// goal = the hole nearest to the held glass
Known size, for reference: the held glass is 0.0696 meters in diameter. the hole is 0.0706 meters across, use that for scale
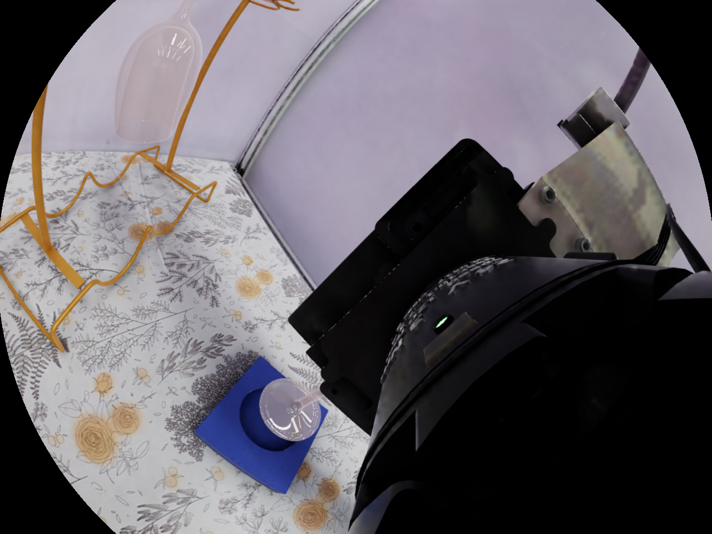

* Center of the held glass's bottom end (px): [290, 409]
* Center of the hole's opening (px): [273, 417]
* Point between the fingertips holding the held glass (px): [402, 329]
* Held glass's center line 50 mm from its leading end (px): [314, 395]
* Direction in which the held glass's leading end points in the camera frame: [-0.61, 0.64, 0.46]
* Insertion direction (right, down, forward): [-0.61, 0.64, 0.47]
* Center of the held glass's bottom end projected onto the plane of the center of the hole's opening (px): [288, 410]
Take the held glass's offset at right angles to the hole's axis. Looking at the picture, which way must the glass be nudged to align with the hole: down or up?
Down
